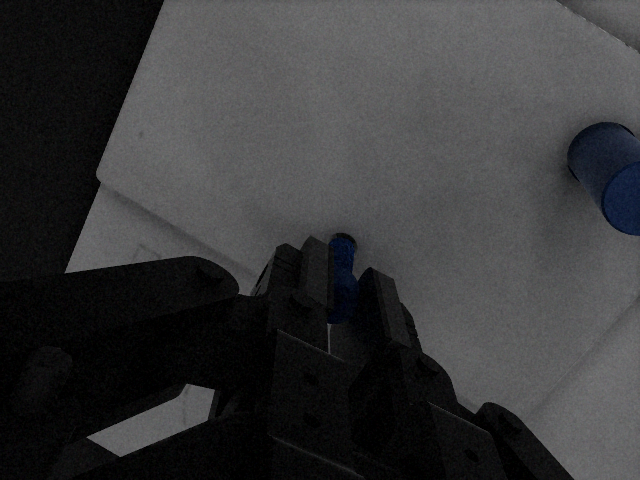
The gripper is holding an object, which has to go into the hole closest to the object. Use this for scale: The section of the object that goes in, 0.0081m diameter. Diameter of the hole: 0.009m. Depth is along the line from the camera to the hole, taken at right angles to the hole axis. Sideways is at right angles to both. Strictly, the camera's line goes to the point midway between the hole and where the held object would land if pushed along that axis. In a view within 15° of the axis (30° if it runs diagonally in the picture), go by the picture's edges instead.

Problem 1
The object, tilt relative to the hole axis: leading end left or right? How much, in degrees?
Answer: Left, 7 deg
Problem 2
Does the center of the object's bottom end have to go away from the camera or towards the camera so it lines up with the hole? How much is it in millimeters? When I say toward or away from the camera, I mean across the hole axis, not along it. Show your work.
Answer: Leading end at (340, 249), hole at (341, 247)
Gap along the axis ≈ 1.6 mm
Pushed straight in, it lands at (341, 247)
Its miss has a component of 0.2 px away from the camera
Scale that way ≈ 3.13 px/mm
Offset = 0.2 / 3.13 = 0.1 mm
Answer: Towards, 0.1 mm
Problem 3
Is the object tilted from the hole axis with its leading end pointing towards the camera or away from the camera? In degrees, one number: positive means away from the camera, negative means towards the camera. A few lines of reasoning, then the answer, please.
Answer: If it were straight, the object would be seen about 24° from end-on
It's seen about 29° from end-on
Its tail end leans 29 - 24 = 5° away from the camera, so its leading end points towards the camera
Answer: -5
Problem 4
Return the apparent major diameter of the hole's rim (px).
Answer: 31 px
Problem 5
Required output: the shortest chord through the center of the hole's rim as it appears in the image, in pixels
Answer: 28 px
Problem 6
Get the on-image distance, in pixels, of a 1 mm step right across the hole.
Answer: 3.4
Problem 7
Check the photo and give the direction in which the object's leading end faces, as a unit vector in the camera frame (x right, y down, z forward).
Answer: [0.10, -0.46, 0.88]
